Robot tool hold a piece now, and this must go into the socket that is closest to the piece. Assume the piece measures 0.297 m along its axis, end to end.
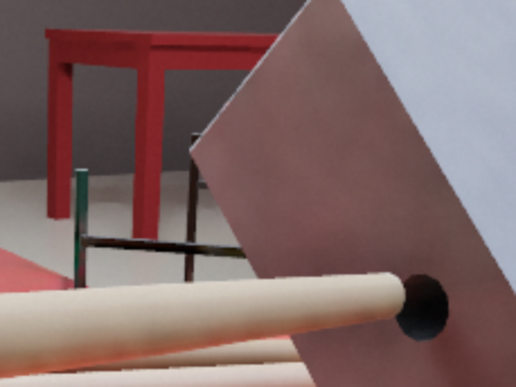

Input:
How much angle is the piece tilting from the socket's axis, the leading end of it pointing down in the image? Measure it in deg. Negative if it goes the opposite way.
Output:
2

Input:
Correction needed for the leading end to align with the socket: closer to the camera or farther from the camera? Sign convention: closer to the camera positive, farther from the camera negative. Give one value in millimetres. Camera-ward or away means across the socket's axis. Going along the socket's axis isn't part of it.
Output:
-1.1

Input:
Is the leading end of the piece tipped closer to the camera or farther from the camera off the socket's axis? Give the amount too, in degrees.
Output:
5° farther

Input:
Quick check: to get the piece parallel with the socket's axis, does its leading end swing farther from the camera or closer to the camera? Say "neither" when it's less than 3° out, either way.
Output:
Closer

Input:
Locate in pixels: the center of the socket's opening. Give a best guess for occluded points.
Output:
[421, 308]

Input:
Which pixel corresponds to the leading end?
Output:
[388, 295]

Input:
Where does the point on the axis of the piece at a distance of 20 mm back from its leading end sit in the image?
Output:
[249, 310]

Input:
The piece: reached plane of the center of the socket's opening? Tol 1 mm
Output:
No

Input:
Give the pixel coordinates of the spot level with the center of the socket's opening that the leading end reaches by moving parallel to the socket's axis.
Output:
[428, 289]
